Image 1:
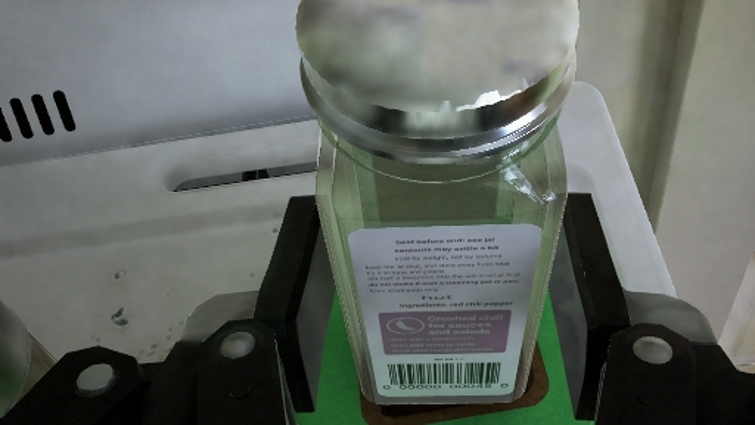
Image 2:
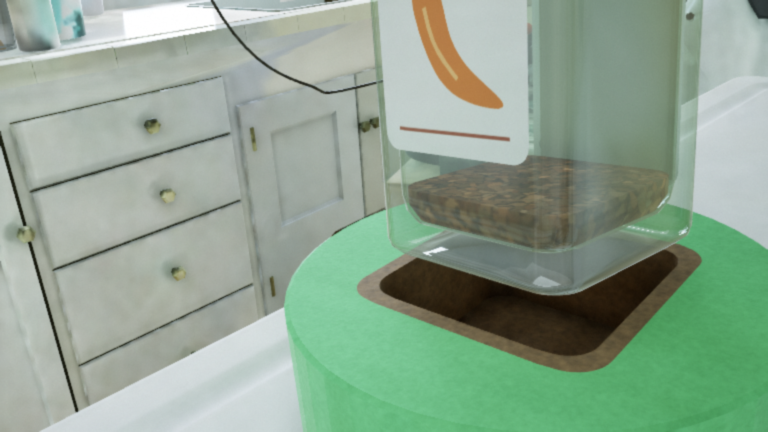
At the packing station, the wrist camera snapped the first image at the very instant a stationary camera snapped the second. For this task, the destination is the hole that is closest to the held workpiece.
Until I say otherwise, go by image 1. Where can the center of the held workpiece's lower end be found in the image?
(440, 332)
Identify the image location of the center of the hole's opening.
(442, 335)
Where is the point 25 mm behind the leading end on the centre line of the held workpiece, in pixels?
(439, 284)
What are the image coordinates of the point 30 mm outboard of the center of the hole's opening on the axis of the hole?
(431, 269)
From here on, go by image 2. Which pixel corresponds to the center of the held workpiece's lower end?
(536, 244)
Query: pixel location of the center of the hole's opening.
(528, 270)
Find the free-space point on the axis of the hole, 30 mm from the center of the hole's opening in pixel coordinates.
(528, 110)
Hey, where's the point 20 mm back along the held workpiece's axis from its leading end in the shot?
(534, 135)
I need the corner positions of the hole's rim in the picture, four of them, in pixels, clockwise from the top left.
(366, 288), (494, 210), (688, 254), (580, 365)
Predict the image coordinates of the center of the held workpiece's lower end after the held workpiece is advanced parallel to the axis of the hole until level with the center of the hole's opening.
(536, 267)
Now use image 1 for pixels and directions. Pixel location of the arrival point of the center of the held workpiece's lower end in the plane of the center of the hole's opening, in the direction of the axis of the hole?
(442, 341)
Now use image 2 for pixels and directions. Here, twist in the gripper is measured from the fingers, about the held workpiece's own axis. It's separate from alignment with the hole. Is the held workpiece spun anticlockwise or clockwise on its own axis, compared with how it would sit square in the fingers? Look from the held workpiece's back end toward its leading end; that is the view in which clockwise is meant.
anticlockwise
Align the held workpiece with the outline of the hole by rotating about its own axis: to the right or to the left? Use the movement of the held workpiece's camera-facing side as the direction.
right
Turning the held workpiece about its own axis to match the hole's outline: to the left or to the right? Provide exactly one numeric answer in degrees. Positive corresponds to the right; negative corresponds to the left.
7.6
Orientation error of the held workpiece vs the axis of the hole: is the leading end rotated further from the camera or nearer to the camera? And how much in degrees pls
6.6° nearer
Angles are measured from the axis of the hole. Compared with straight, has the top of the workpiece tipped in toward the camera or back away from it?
It has tipped 6.6 degrees back away from the camera.
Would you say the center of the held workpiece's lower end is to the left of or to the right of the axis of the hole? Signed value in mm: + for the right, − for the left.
1.4
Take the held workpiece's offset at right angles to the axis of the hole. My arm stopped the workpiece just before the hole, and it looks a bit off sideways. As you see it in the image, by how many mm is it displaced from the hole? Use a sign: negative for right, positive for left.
-1.4 mm
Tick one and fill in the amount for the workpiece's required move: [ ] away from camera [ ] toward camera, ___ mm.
Toward camera, 1.5 mm
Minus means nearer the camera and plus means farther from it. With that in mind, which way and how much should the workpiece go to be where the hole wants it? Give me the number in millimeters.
-1.5 mm
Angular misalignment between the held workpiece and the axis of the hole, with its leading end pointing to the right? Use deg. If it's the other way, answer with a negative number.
0.8
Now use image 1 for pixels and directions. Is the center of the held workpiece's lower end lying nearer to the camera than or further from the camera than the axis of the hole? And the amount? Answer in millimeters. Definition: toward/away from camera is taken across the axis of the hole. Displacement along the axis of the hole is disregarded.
2.0 mm nearer
